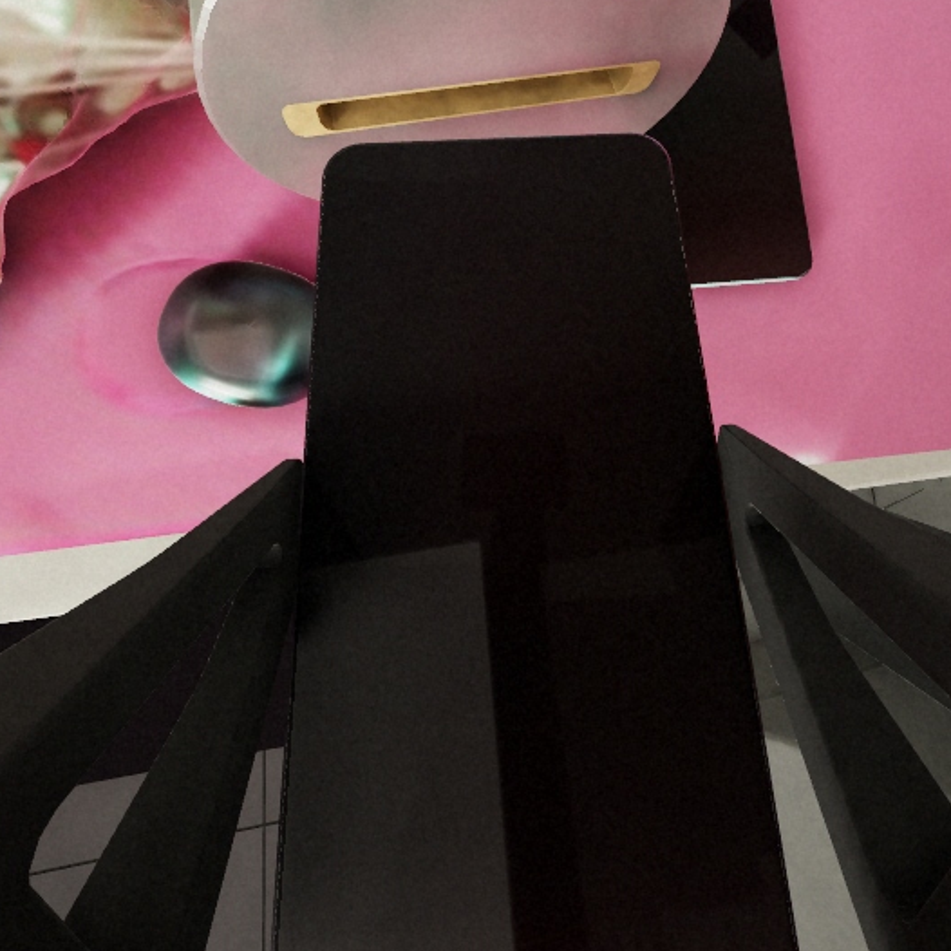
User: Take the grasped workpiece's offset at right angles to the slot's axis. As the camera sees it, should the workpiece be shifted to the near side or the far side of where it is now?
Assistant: the far side
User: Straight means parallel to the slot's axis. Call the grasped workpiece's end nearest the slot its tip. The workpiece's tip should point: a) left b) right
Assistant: a
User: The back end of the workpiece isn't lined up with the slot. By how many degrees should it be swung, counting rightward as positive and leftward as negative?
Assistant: +11°
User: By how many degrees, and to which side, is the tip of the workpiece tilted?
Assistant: 11° to the right
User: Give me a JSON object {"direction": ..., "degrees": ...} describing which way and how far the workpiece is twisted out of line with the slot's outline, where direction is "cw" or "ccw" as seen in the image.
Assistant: {"direction": "ccw", "degrees": 7}
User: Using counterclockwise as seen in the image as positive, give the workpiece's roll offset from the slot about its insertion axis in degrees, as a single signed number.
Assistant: 7
